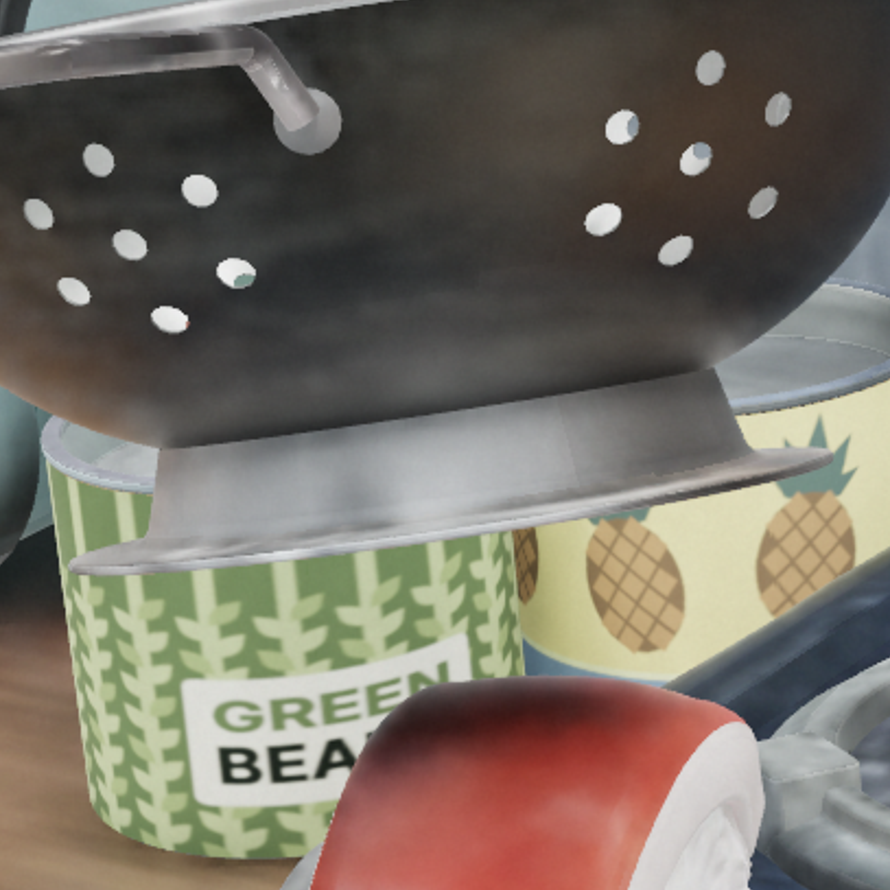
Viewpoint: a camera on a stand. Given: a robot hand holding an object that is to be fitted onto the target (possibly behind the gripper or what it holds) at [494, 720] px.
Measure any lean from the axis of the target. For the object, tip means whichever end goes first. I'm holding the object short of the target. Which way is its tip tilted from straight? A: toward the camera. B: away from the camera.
A
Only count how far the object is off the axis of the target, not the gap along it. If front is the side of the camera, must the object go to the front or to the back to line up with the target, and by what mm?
To the back, 7.0 mm.
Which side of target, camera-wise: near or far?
Near.
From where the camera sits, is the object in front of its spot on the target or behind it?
in front
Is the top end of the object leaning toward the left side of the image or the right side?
Left side
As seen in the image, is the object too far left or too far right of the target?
Too far left
